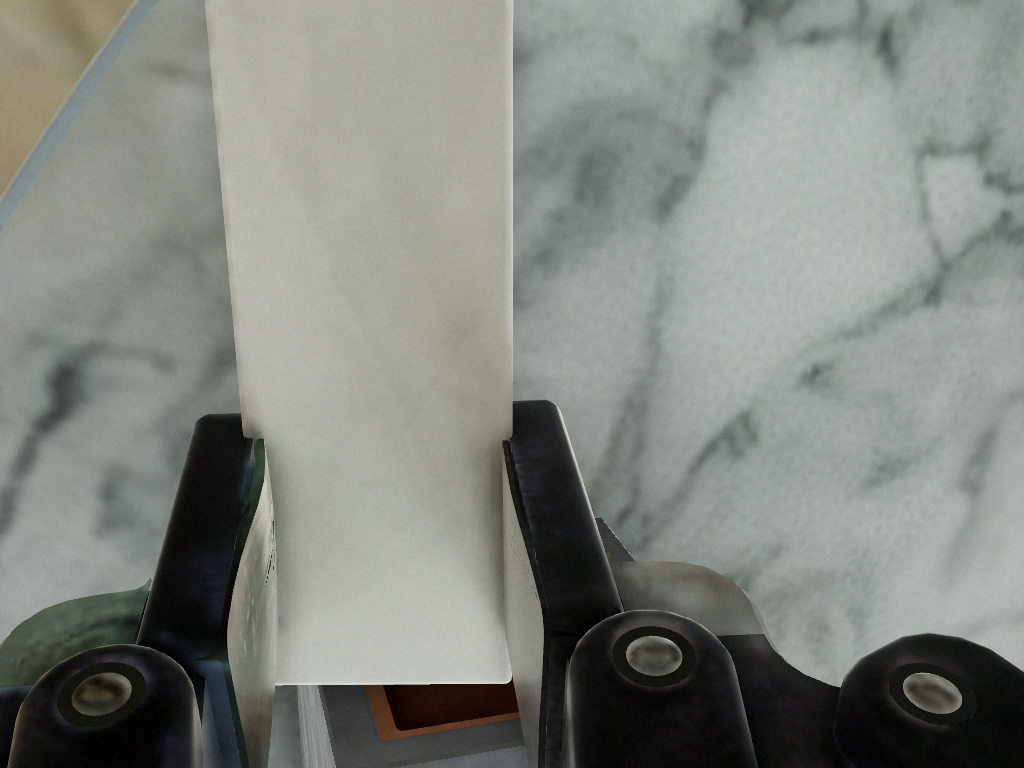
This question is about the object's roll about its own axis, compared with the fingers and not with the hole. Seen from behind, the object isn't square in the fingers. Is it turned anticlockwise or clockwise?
clockwise
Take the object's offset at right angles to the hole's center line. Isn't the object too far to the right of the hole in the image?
No
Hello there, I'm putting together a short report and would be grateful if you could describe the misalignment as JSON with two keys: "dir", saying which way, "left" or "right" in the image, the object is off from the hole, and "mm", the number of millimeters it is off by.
{"dir": "left", "mm": 11.7}
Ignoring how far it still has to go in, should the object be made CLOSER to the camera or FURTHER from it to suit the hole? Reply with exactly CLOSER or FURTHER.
FURTHER
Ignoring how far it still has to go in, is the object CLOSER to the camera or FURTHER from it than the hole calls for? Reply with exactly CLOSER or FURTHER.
CLOSER
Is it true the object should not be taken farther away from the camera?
No
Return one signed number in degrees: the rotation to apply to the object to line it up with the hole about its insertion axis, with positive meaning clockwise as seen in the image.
-15
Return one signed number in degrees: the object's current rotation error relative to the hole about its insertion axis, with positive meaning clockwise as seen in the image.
15
